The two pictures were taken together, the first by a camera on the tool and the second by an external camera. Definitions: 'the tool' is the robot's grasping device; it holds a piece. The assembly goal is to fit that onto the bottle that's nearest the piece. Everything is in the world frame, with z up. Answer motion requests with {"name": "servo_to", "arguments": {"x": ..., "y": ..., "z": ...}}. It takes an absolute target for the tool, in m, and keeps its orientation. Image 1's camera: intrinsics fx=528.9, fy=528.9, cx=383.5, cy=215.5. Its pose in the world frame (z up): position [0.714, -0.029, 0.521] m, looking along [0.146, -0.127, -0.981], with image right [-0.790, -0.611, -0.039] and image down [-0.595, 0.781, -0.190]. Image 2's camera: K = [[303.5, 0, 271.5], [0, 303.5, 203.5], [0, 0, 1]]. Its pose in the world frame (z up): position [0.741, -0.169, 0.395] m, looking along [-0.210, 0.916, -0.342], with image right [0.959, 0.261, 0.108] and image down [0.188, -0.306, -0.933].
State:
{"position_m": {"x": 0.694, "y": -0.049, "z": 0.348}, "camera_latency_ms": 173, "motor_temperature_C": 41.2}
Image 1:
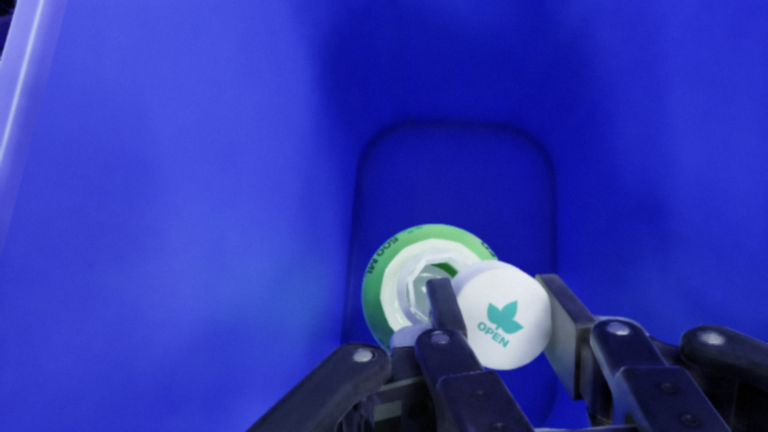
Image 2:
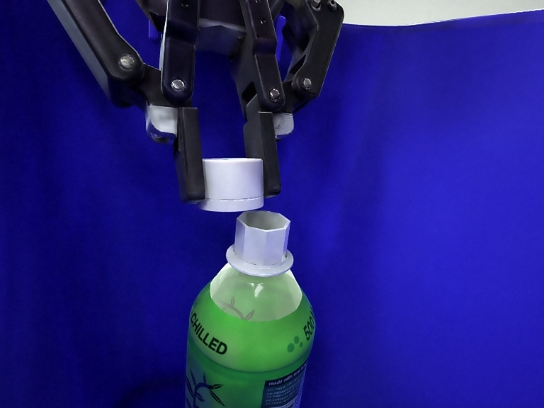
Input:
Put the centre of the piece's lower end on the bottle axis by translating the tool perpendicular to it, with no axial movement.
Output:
{"name": "servo_to", "arguments": {"x": 0.709, "y": -0.045, "z": 0.348}}
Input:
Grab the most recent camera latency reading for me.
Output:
173 ms
